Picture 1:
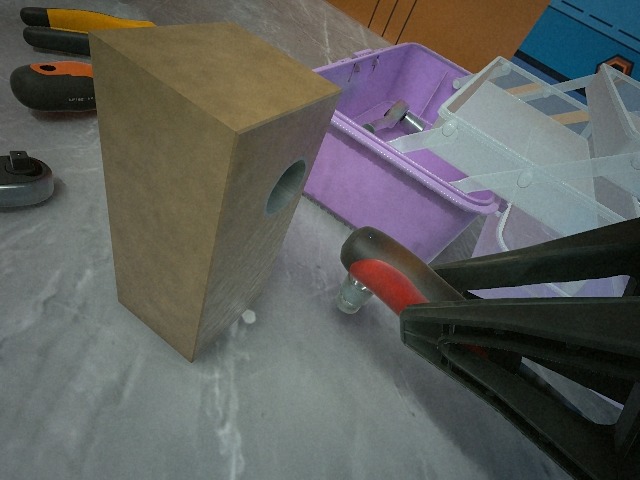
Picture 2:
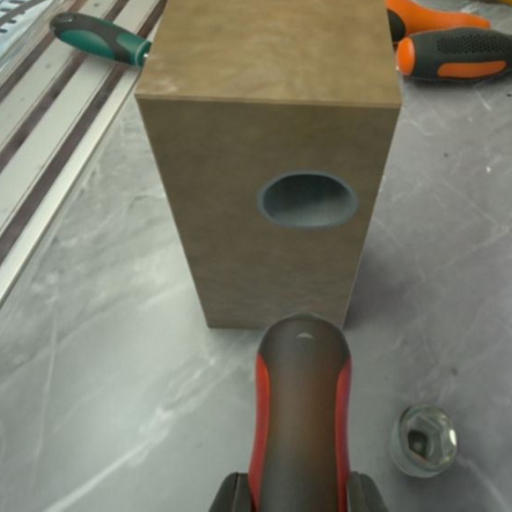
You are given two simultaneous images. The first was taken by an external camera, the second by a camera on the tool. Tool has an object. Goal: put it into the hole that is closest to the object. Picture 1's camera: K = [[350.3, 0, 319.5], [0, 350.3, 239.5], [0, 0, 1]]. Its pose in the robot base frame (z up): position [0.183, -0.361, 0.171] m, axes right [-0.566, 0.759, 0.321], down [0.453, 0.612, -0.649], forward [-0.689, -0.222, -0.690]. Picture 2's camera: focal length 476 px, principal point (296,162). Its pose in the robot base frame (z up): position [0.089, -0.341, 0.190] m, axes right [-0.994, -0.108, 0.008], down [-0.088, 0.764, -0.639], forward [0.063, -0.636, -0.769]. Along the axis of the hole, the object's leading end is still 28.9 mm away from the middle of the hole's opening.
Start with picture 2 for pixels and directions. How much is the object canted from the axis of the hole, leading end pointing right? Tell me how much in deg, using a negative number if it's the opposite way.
1.4
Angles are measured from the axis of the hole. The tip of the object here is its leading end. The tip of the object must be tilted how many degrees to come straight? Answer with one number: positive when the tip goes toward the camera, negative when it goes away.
-5.4°
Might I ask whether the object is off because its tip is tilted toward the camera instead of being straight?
Yes
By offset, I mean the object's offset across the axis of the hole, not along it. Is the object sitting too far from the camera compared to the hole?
Yes
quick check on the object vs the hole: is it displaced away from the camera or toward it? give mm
away from the camera, 2.5 mm
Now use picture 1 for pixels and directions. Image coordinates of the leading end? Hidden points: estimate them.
(348,237)
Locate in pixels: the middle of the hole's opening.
(286,187)
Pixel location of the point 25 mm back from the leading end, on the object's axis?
(403,283)
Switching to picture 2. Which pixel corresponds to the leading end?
(305,318)
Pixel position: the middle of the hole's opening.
(307,202)
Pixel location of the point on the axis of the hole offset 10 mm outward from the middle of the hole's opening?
(307,237)
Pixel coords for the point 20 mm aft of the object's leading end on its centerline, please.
(301,421)
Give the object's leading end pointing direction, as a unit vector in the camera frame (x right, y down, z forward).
[0.05, -0.83, 0.56]
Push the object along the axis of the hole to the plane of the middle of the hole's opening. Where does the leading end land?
(306,208)
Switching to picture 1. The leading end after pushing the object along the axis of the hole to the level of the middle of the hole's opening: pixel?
(285,192)
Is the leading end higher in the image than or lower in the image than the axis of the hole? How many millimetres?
1.9 mm lower
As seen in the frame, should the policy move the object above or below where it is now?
Above
